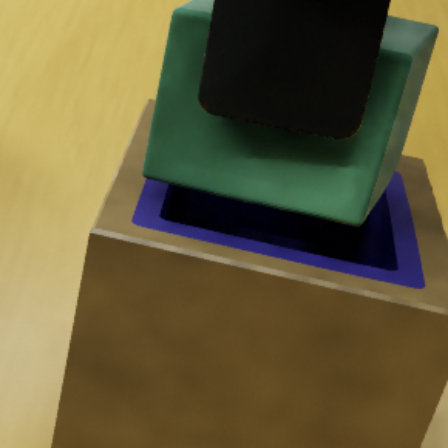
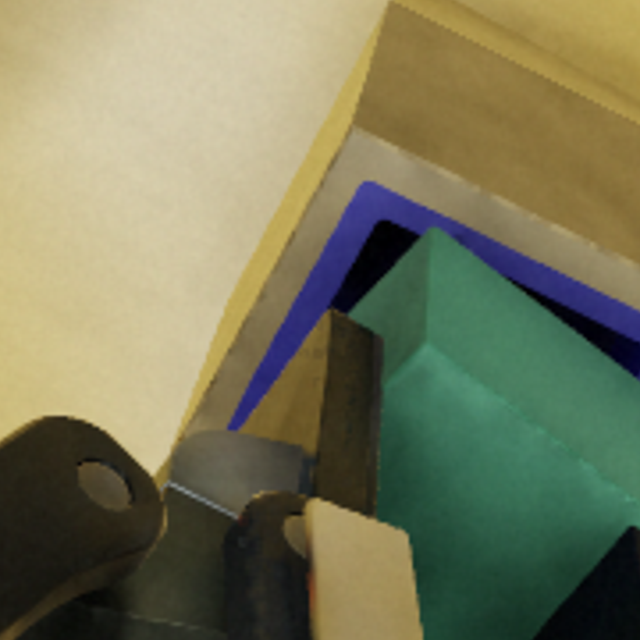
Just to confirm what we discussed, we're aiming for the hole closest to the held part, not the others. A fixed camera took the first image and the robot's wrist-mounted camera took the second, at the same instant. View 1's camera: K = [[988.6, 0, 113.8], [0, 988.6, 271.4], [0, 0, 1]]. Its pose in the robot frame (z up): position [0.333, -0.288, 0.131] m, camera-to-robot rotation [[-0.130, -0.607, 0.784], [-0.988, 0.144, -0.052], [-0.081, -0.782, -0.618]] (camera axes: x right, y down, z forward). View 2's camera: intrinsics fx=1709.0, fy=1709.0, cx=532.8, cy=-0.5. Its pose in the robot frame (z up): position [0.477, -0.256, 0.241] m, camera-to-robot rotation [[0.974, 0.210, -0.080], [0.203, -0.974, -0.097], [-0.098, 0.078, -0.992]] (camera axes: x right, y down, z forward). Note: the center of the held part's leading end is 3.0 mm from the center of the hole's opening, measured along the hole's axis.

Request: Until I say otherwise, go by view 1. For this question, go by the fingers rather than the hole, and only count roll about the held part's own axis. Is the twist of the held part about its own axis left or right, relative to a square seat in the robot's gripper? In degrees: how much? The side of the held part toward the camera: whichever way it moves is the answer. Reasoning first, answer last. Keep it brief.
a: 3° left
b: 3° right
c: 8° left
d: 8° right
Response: Across its leading end, its midline runs from (178,151) to (378,203)
Square in the fingers, that would run from (174,154) to (380,199)
So it's rolled about 8° left
Answer: c

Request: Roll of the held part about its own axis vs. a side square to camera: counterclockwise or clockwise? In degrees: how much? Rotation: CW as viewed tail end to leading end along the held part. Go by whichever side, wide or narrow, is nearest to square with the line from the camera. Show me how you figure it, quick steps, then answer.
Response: Across its leading end, its midline runs from (178,151) to (378,203)
Square to the camera, that would run from (173,155) to (380,198)
So it's rolled about 10° clockwise
Answer: Clockwise, 10°

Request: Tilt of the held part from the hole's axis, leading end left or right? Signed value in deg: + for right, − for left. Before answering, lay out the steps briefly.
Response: Leading end at (275,176)
10 mm back along its center line: (288,116)
If it were straight, that would be at (291,118)
The difference has a component of 3.0 px left
At about 6.54 px/mm, that's 3.0 / 6.54 = 0.5 mm
Its tail end leans asin(0.5 / 10) = 3° that way, so its leading end points right
Answer: 3

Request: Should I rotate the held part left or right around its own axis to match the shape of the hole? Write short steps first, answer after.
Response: Across its leading end, its midline runs from (178,151) to (378,203)
Matched to the hole, that would run from (172,157) to (379,195)
So it's rolled about 14° left
Answer: Right

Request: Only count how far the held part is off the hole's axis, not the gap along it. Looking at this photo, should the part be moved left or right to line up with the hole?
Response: It should be moved right.

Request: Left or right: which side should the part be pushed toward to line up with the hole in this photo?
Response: right

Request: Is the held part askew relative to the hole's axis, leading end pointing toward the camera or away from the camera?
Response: Toward

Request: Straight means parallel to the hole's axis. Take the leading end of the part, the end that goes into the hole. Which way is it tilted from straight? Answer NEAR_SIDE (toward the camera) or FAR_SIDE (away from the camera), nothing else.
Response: NEAR_SIDE
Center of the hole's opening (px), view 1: (281,194)
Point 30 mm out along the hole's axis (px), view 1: (332,10)
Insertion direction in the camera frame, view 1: [-0.17, 0.86, 0.49]
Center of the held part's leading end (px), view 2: (455,399)
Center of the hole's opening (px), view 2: (454,397)
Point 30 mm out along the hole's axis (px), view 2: (432,562)
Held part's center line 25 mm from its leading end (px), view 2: (456,535)
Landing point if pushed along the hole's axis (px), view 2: (457,385)
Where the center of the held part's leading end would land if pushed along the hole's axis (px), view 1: (270,193)
